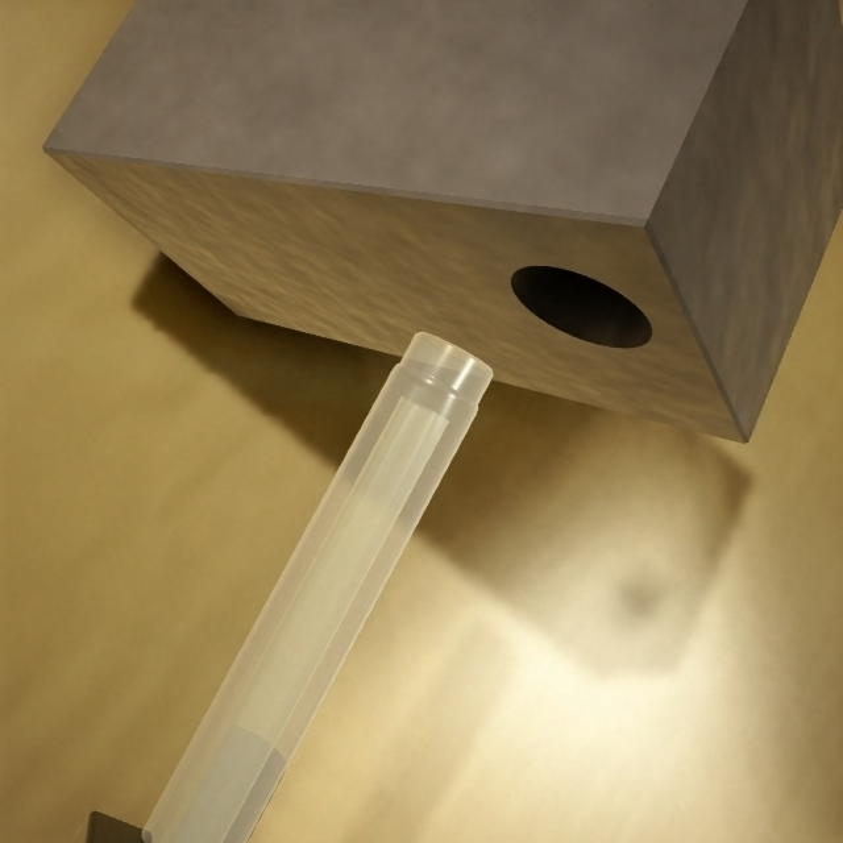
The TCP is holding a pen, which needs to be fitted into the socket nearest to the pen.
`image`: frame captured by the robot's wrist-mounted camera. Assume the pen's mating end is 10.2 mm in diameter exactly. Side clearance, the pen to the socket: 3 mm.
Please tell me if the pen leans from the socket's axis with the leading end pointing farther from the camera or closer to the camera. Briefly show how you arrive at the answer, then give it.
If it were straight, the pen would be seen about 72° from end-on
It's seen about 83° from end-on
Its back end leans 83 - 72 = 11° farther from the camera, so its leading end points closer to the camera
So: Closer
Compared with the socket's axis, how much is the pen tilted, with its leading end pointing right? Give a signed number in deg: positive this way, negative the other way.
3
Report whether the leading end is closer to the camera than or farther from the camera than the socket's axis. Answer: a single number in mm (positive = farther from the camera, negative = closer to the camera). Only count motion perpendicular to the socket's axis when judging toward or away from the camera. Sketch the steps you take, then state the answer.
Leading end at [456, 351], socket at [579, 308]
Gap along the axis ≈ 9.5 mm
Pushed straight in, it lands at [492, 277]
Its miss has a component of 9.0 px farther from the camera
Scale that way ≈ 3.63 px/mm
Offset = 9.0 / 3.63 = 2.5 mm
So: 2.5
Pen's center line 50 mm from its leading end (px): [233, 765]
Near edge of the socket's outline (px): [597, 280]
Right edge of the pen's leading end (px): [495, 372]
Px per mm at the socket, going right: 9.4
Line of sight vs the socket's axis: 67 degrees
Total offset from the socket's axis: 10.3 mm
